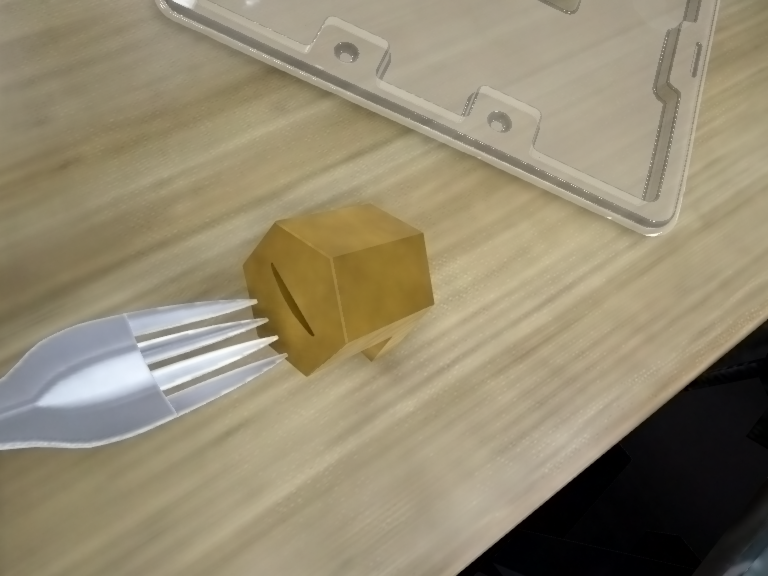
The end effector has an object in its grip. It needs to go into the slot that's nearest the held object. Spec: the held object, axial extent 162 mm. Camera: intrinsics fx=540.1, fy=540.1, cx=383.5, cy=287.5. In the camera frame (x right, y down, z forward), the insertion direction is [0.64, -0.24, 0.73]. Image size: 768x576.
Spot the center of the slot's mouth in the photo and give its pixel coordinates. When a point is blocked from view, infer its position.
(290,301)
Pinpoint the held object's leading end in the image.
(273,327)
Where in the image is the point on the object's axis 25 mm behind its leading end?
(191,354)
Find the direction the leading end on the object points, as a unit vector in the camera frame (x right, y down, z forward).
[0.61, -0.19, 0.77]
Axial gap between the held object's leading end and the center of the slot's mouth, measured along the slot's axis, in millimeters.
4 mm
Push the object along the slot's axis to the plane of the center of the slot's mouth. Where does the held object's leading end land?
(283,323)
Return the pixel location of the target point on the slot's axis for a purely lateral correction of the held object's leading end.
(279,304)
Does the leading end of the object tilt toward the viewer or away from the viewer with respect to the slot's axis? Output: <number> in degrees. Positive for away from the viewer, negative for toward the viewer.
3
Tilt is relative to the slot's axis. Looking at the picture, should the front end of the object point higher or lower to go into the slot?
higher
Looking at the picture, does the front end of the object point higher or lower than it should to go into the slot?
lower
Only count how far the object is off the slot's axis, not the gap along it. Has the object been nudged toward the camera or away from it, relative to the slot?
Away from it
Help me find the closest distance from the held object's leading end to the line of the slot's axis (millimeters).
8 mm
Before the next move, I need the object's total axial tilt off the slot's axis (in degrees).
4°
